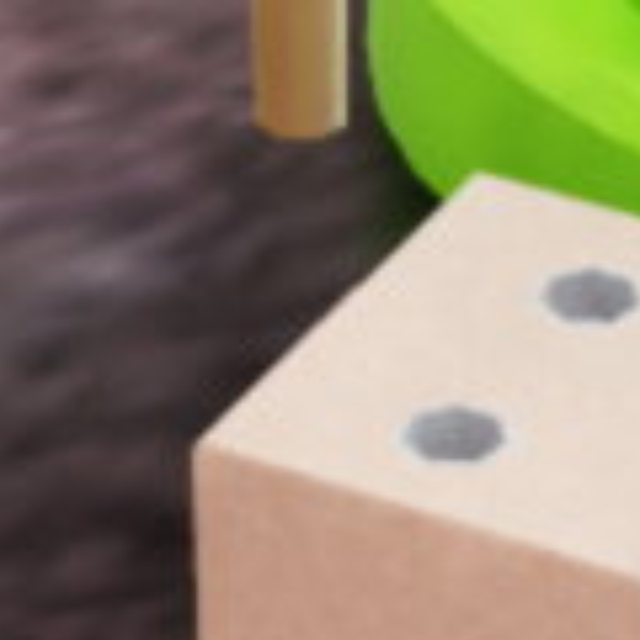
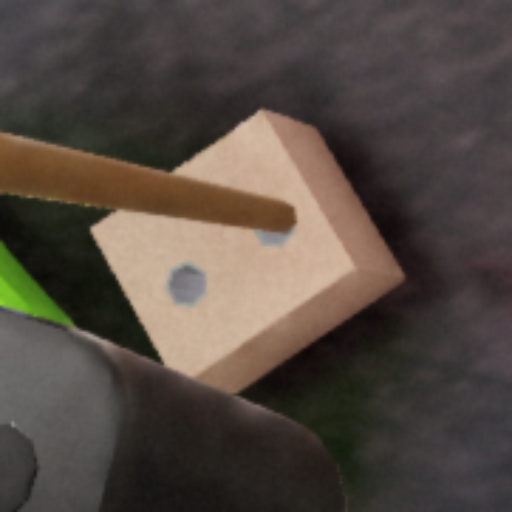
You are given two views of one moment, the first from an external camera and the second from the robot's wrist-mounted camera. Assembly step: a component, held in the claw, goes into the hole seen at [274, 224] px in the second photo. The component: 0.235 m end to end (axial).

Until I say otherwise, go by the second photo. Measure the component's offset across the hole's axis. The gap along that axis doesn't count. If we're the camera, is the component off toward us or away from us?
toward us
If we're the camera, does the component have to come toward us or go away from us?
away from us
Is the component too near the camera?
Yes
